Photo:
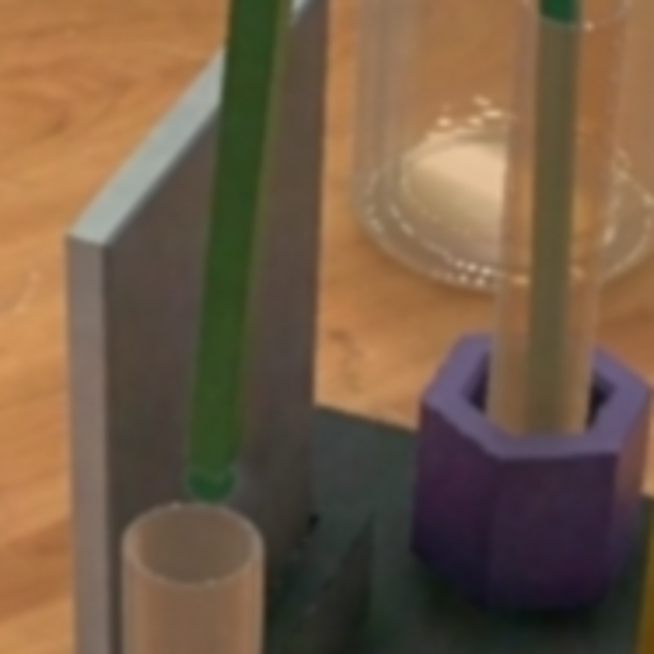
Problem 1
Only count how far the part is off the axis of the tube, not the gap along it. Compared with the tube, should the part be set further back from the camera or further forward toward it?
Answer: Further forward
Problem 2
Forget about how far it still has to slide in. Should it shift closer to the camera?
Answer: Yes
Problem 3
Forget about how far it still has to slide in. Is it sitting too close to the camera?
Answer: No
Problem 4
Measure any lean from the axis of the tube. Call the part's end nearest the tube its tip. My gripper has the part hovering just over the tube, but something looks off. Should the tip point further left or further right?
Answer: Further right.
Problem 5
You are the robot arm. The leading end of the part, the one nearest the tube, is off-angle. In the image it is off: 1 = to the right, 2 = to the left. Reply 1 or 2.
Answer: 2
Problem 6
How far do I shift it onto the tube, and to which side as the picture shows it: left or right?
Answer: 1.4 mm to the left
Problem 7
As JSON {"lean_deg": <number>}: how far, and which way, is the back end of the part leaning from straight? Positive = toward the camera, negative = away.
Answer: {"lean_deg": 10.7}
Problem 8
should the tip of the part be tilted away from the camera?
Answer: no
